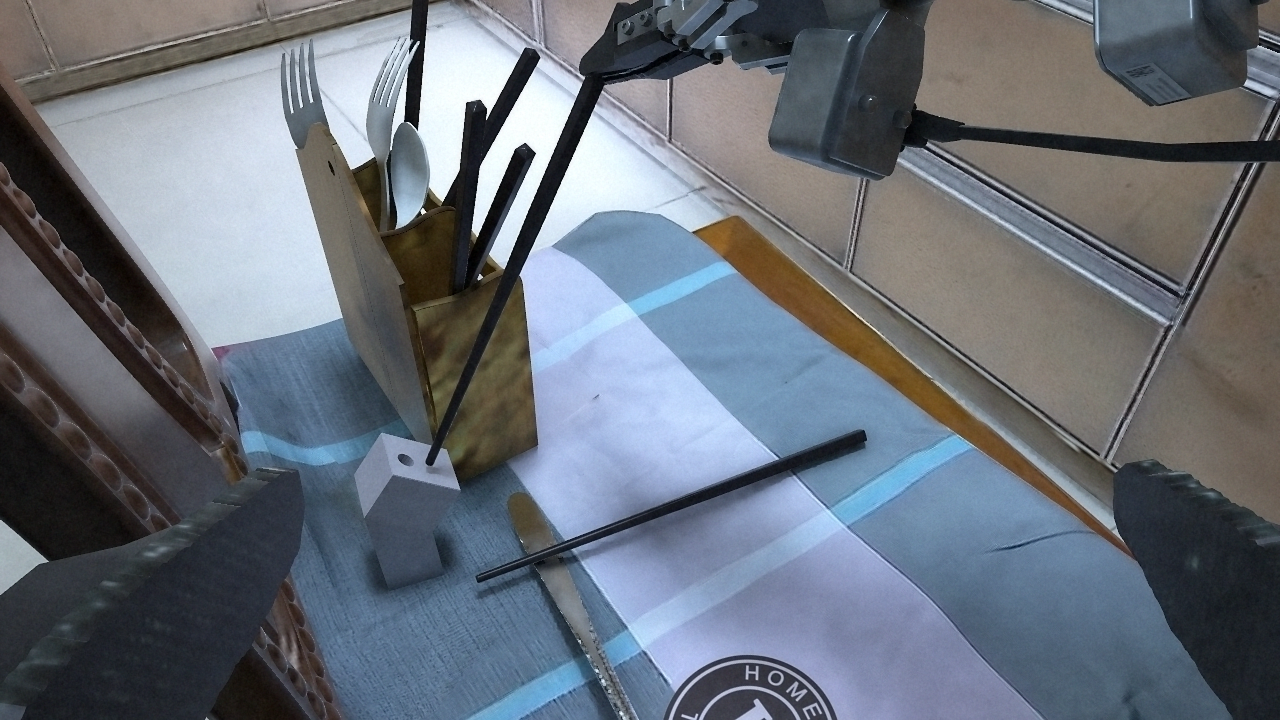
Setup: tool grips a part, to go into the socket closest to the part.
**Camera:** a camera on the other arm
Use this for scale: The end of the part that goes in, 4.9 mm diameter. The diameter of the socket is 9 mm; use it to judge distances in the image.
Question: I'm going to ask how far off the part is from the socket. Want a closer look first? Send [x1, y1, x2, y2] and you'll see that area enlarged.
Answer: [370, 400, 470, 500]
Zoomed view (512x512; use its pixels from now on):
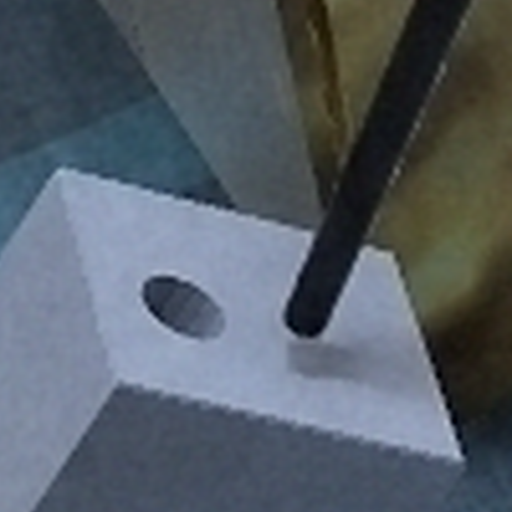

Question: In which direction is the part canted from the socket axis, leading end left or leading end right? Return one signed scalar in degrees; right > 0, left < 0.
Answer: +9

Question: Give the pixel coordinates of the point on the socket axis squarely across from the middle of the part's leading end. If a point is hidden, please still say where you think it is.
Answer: (202, 279)

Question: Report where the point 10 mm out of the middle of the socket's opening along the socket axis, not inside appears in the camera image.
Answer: (232, 234)

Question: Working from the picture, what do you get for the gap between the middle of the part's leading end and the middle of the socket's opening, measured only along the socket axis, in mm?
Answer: 3.8 mm

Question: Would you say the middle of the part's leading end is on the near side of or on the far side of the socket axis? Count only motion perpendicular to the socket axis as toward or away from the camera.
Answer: far side

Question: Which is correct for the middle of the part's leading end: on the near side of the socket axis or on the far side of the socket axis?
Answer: far side

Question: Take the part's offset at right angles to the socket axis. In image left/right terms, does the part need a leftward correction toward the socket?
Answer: Yes

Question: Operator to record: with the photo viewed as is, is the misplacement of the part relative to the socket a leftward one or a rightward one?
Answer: Rightward

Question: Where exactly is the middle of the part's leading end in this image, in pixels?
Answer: (301, 327)

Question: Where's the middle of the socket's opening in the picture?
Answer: (183, 307)

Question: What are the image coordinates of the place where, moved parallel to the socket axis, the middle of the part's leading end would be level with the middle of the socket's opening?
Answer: (282, 355)

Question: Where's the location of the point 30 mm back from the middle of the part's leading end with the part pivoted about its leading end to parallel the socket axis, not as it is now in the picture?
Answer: (452, 105)

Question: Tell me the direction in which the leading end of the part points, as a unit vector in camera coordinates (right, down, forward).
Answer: [-0.42, 0.84, 0.35]

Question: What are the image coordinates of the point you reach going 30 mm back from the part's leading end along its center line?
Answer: (408, 80)
